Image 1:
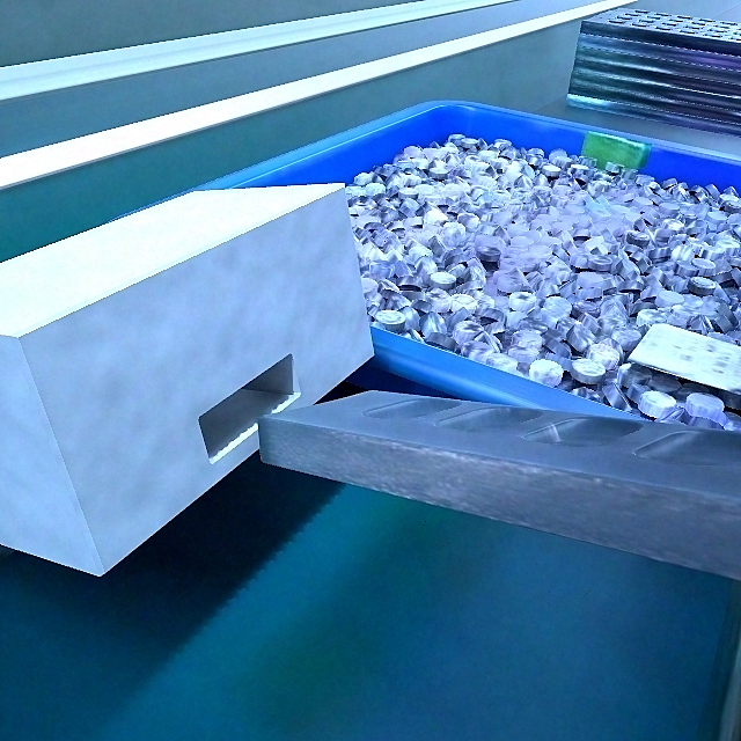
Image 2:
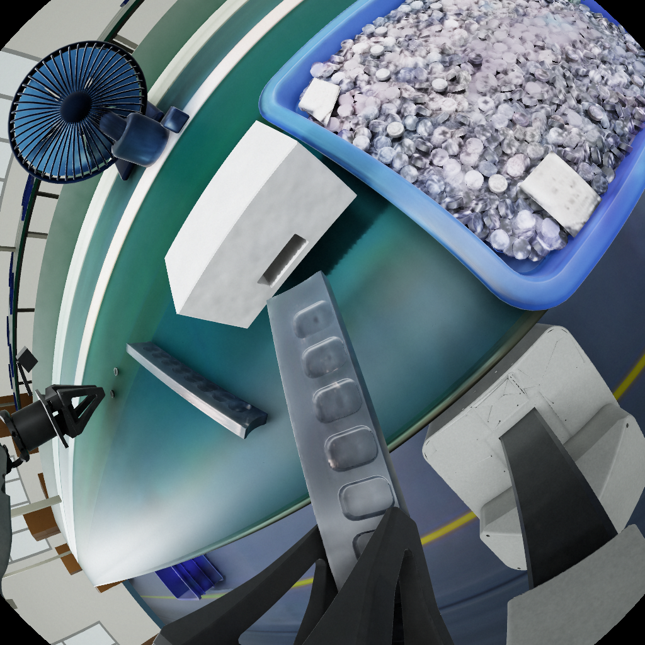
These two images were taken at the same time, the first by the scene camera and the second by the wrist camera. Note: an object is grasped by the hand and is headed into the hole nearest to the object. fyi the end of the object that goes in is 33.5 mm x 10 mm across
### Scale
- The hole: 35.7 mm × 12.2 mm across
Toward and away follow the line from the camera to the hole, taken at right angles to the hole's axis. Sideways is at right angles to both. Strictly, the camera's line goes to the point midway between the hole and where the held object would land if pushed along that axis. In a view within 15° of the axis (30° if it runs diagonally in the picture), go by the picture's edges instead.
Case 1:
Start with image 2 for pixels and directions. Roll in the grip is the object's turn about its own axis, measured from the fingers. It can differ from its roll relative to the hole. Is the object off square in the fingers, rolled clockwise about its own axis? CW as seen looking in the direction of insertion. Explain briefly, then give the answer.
Across its leading end, its midline runs from [270, 304] to [325, 274]
Square in the fingers, that would run from [276, 307] to [319, 270]
So it's rolled about 16° clockwise
Final answer: Yes
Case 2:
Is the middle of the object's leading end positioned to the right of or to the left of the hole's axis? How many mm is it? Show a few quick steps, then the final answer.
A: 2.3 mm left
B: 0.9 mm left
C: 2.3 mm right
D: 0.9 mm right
Leading end at [297, 289], hole at [282, 262]
Gap along the axis ≈ 21.1 mm
Pushed straight in, it lands at [280, 266]
Its miss has a component of 4.0 px left
Scale that way ≈ 1.77 px/mm
Offset = 4.0 / 1.77 = 2.3 mm
Final answer: A
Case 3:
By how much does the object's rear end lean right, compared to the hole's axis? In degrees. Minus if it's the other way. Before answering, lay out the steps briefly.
Leading end at [297, 289]
50 mm back along its center line: [321, 377]
If it were straight, that would be at [348, 363]
The difference has a component of 30.2 px left
At about 2.31 px/mm, that's 30.2 / 2.31 = 13.1 mm
Its rear end leans asin(13.1 / 50) = 15° that way, so its leading end points right
Final answer: -15
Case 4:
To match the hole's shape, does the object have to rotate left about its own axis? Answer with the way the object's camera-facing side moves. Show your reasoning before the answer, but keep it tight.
Across its leading end, its midline runs from [270, 304] to [325, 274]
Matched to the hole, that would run from [276, 307] to [320, 270]
So it's rolled about 15° right
Final answer: Yes
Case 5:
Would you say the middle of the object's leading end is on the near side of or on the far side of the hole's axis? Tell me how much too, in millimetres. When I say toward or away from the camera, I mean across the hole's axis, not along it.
1.8 mm to the far side
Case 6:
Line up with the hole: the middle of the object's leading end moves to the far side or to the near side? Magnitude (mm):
1.8 mm to the near side
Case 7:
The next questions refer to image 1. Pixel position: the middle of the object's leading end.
[319, 424]
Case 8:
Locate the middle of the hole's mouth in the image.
[253, 405]
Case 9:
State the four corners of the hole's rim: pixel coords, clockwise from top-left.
[197, 418], [291, 352], [301, 395], [210, 465]
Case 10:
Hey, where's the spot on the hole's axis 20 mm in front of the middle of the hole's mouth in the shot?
[321, 414]
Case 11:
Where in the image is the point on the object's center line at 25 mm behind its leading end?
[398, 437]
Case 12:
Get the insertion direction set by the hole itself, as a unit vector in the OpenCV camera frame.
[-0.85, -0.08, 0.52]
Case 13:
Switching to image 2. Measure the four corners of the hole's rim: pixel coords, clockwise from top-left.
[295, 233], [309, 241], [271, 288], [256, 282]
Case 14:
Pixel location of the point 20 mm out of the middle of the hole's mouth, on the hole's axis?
[298, 284]
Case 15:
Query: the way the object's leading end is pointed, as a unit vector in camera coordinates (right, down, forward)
[-0.25, -0.81, 0.53]
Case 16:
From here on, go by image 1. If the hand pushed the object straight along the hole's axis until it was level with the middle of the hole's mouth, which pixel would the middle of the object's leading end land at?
[247, 413]
